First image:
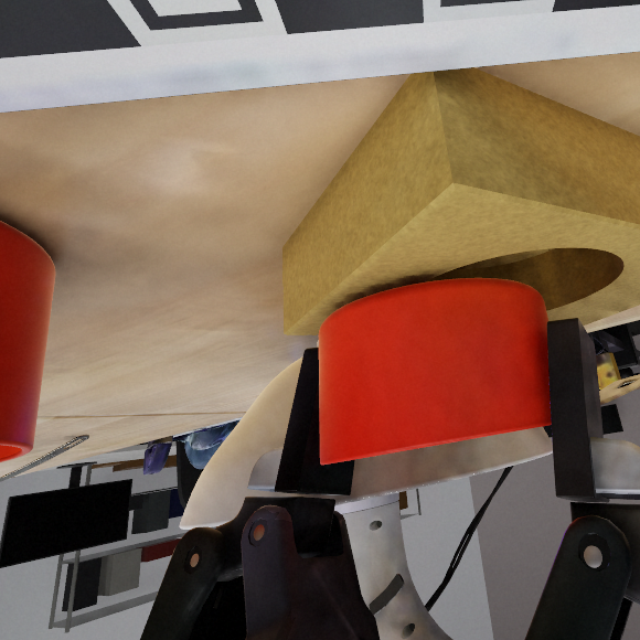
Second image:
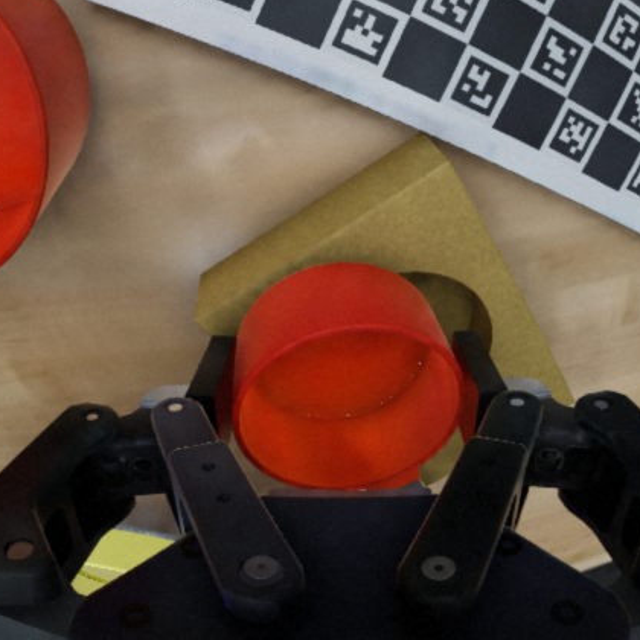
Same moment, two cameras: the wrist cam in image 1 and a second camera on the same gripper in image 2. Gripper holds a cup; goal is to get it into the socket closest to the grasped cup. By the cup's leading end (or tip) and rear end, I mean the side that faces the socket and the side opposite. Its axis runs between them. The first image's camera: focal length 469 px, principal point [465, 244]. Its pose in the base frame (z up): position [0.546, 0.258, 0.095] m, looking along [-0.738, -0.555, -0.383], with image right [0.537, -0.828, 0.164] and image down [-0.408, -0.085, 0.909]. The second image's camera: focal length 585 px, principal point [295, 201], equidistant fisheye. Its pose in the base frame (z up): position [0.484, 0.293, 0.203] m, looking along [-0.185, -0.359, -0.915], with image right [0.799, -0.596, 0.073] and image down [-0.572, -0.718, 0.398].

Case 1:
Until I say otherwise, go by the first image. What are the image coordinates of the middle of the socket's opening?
[511, 293]
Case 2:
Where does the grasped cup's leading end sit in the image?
[432, 313]
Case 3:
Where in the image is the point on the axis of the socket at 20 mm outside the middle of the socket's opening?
[526, 364]
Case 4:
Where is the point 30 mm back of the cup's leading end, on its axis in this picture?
[448, 426]
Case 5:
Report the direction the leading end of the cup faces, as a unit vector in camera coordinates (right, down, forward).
[-0.16, -0.91, 0.38]
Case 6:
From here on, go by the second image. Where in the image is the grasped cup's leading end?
[336, 344]
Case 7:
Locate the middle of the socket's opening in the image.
[400, 356]
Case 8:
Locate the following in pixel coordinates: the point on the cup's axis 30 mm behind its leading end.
[350, 412]
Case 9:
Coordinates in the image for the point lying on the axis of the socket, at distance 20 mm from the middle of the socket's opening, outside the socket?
[414, 397]
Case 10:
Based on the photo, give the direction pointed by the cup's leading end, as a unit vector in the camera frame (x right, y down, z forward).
[-0.07, -0.40, 0.91]
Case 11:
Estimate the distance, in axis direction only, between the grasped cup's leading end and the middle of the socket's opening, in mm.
2.0 mm
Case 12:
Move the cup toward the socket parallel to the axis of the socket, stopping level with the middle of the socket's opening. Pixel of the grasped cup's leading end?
[335, 340]
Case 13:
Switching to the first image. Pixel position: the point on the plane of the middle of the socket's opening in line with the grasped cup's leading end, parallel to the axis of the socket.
[432, 306]
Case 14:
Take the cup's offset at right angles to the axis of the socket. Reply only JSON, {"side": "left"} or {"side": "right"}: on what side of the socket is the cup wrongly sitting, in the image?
{"side": "left"}
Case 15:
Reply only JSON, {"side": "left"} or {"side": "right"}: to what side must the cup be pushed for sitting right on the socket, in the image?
{"side": "right"}
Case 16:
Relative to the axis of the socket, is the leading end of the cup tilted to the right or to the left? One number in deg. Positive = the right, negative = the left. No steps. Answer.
0.2
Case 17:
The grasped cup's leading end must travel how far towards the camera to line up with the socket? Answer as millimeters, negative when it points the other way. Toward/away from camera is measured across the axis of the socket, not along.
-1.6
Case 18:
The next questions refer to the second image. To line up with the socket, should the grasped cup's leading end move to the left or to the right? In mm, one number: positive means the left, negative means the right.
-18.2
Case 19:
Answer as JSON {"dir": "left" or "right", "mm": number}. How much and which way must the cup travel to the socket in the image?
{"dir": "right", "mm": 18.2}
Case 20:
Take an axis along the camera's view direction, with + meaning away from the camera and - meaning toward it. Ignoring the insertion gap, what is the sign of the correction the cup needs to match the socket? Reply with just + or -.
+
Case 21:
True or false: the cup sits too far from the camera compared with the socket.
False
